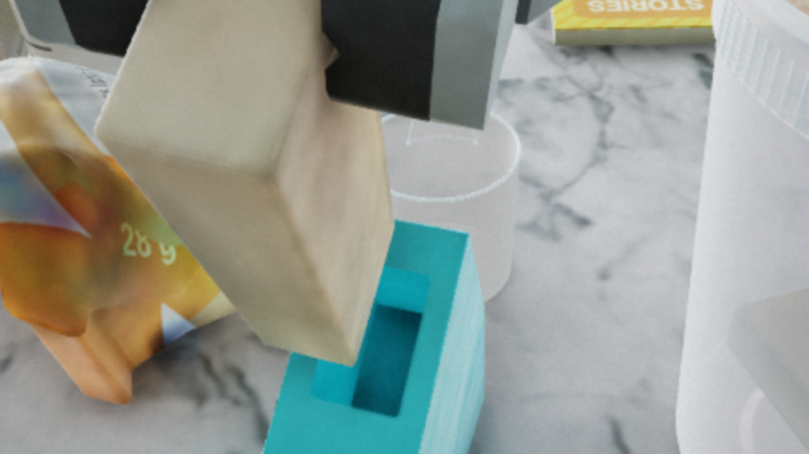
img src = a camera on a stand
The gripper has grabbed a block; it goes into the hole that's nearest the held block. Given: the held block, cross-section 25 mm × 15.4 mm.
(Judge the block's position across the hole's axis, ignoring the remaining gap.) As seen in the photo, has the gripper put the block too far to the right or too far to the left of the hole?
It has put it too far to the left.
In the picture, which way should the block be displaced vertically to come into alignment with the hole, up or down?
Down
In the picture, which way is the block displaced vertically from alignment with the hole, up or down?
Up
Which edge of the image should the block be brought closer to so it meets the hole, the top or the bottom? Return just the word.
bottom
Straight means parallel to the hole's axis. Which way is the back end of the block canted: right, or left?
It's canted right.
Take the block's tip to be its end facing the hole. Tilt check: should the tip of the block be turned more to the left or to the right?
right
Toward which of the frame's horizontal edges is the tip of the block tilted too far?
Toward the bottom edge
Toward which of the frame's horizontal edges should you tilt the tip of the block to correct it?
Toward the top edge
